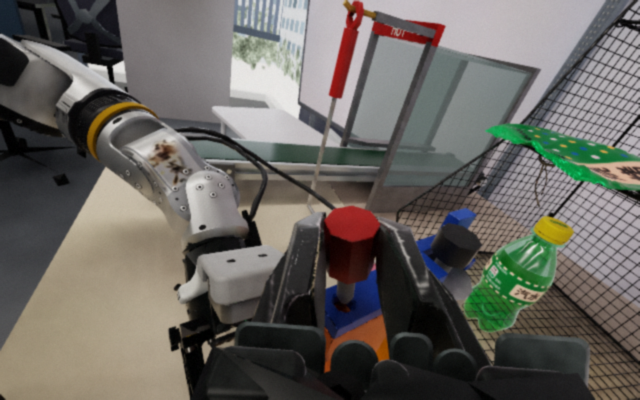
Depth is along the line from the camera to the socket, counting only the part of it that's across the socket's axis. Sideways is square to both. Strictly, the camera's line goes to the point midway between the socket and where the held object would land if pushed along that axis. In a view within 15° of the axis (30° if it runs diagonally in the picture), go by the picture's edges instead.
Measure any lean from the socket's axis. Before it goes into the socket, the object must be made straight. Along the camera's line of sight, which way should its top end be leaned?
Away from the camera
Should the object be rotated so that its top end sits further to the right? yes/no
yes
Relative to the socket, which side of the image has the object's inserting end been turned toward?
Right
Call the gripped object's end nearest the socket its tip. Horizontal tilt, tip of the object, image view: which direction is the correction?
Left
